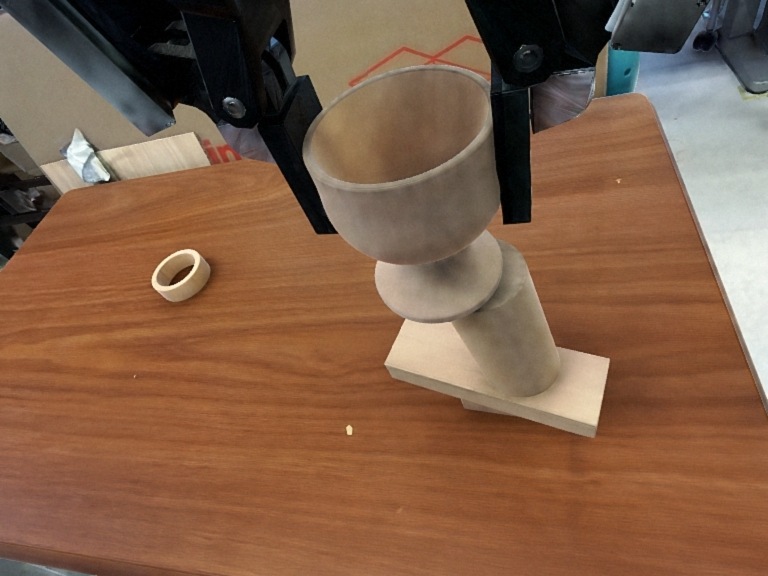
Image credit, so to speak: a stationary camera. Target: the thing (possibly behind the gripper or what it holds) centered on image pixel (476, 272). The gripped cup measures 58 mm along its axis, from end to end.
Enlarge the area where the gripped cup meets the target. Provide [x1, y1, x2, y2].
[300, 30, 660, 390]
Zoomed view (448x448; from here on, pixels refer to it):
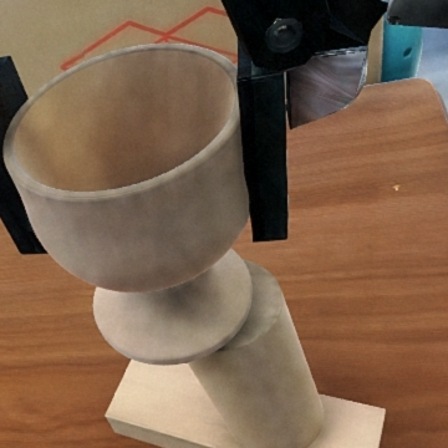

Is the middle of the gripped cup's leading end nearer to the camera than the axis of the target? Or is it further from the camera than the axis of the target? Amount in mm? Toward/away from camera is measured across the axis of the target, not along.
further, 3 mm

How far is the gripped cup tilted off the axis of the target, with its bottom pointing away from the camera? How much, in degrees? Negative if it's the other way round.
1

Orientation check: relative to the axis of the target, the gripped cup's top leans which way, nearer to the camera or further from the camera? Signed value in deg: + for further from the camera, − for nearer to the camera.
-1

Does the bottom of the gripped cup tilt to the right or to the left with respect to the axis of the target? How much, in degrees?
left, 1 degree

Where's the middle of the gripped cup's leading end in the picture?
(172, 300)

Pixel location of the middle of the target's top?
(219, 301)

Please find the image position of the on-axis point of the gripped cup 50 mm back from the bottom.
(128, 145)

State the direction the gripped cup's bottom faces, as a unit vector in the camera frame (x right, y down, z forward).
[0.26, 0.58, 0.77]

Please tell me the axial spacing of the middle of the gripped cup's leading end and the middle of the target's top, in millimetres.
2 mm

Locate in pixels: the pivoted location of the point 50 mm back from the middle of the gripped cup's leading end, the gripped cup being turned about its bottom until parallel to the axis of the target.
(124, 143)

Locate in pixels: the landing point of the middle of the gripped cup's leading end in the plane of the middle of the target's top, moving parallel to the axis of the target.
(173, 304)
